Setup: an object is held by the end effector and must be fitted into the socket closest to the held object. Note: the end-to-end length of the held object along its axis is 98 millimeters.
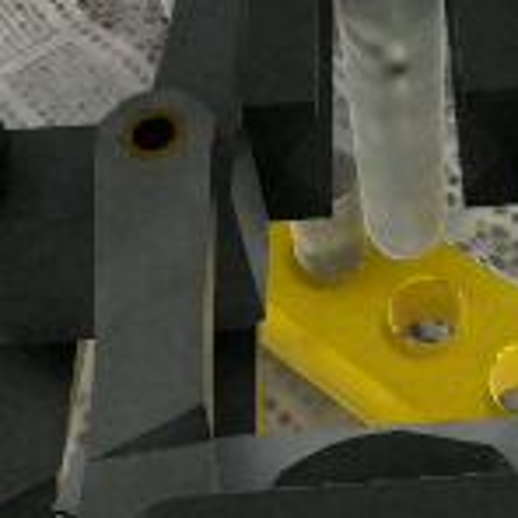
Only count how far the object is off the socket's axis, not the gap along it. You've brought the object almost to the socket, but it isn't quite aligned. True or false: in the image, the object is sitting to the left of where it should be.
True
